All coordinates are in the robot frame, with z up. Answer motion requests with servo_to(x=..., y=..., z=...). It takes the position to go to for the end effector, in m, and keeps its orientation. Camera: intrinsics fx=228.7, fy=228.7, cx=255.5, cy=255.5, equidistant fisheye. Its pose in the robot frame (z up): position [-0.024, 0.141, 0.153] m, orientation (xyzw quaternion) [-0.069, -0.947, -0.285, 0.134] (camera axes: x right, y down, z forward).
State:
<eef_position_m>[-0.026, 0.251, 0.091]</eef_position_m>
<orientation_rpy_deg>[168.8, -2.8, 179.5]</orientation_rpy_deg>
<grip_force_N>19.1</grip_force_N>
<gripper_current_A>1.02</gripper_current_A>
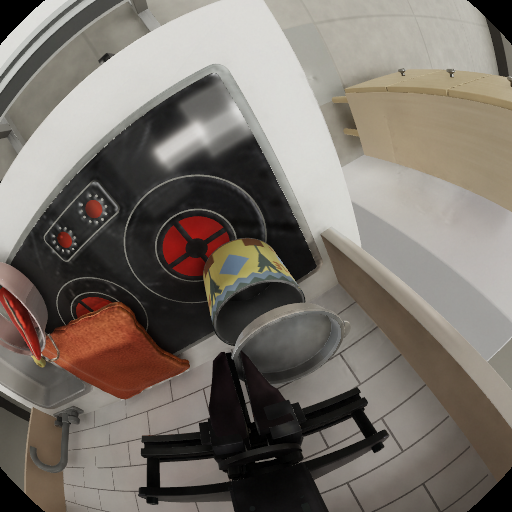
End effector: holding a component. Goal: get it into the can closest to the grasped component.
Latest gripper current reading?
1.02 A
